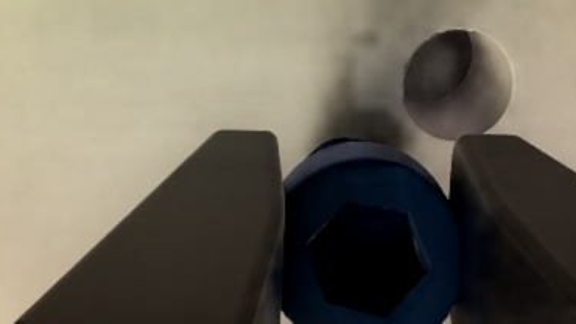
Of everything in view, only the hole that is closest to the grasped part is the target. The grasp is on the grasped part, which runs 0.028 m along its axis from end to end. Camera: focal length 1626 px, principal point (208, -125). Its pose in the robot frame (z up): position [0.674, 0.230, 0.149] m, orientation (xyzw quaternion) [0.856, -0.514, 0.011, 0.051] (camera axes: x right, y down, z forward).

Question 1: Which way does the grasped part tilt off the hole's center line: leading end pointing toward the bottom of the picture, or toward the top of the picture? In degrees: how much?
6 deg down
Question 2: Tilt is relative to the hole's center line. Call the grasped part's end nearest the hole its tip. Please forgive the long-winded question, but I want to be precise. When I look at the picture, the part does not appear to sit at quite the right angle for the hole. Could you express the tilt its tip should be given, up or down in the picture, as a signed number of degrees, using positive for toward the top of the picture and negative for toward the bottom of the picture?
+6°
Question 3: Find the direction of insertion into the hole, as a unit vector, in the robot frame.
[0.00, 0.00, -1.00]
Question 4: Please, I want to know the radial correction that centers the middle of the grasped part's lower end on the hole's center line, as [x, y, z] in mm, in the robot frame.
[11.3, -4.5, 0.0]
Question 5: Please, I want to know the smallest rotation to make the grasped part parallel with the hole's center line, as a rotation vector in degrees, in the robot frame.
[9, -2, 0]
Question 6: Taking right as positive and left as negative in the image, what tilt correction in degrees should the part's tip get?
-6°
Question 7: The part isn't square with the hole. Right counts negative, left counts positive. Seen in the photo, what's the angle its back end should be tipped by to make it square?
-6°
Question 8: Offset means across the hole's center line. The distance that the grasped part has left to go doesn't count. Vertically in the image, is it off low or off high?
Low
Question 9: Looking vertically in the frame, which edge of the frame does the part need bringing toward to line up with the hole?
The top edge
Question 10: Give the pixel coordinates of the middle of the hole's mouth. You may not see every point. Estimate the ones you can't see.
(457, 85)
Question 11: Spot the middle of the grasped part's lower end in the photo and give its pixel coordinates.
(346, 187)
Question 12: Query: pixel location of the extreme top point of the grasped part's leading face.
(347, 136)
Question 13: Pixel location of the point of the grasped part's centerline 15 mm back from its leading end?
(356, 220)
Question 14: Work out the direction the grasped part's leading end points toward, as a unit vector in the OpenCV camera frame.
[0.04, 0.03, 1.00]
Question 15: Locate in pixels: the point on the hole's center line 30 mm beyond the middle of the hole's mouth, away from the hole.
(564, 182)
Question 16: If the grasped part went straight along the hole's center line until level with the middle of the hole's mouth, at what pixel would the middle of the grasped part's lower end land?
(343, 181)
